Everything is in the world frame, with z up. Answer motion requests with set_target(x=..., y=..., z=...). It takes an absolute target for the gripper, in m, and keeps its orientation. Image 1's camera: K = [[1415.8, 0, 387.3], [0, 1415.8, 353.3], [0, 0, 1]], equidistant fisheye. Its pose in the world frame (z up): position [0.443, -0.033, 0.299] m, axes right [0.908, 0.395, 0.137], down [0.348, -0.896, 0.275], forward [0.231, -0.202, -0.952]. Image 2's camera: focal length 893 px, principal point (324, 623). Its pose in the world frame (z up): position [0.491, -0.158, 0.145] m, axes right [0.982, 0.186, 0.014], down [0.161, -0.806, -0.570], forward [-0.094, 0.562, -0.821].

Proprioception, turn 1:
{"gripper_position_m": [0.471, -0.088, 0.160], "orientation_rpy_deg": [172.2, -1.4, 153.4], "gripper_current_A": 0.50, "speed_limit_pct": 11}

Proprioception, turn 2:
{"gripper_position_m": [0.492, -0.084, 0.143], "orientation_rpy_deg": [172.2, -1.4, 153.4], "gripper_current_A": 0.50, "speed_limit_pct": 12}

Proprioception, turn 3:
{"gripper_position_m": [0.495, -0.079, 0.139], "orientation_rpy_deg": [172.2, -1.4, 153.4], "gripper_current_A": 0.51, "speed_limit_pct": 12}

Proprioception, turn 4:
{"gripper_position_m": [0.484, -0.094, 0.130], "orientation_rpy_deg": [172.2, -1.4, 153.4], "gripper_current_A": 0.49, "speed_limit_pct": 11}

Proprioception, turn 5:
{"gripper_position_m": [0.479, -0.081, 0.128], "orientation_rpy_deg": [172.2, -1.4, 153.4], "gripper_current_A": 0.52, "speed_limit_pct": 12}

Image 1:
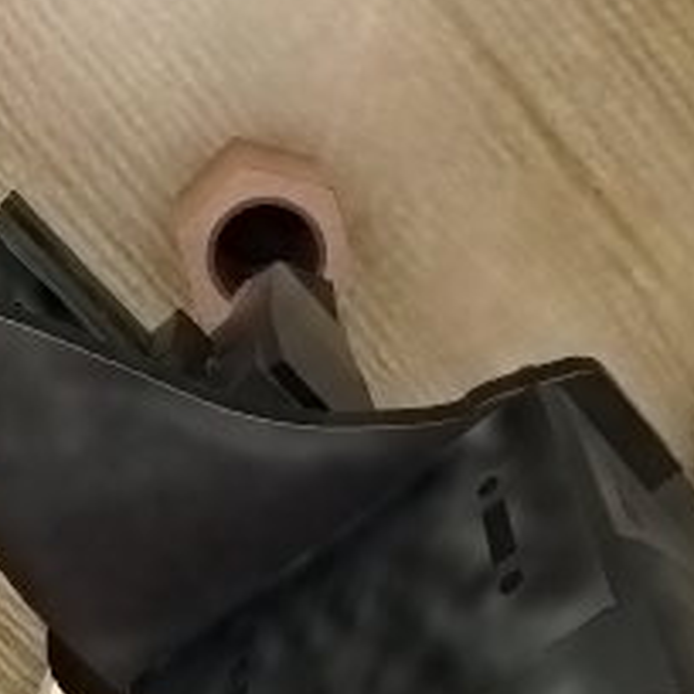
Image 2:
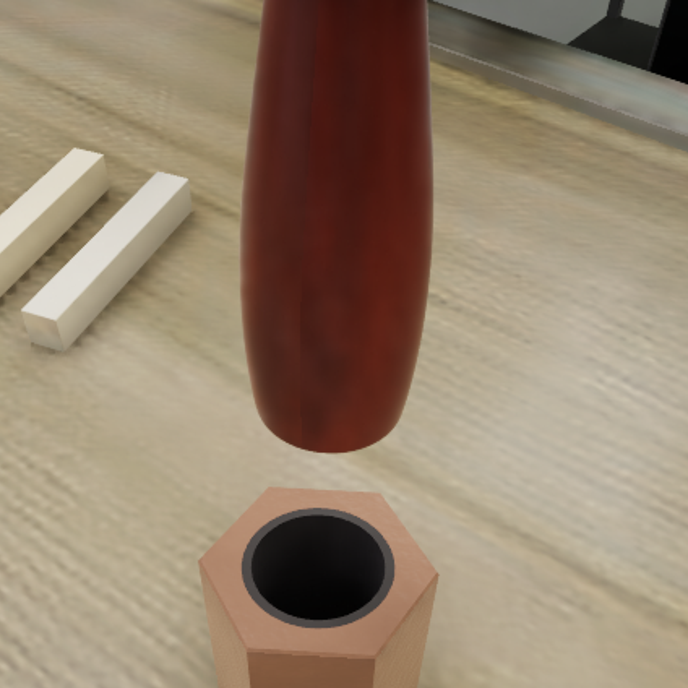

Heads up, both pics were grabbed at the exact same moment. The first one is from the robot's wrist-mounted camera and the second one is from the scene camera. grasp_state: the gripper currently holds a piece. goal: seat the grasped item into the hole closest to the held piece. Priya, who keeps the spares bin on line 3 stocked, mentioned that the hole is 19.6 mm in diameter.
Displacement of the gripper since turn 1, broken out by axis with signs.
[0.008, 0.007, -0.032]
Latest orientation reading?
[172.2, -1.4, 153.4]
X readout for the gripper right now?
0.479
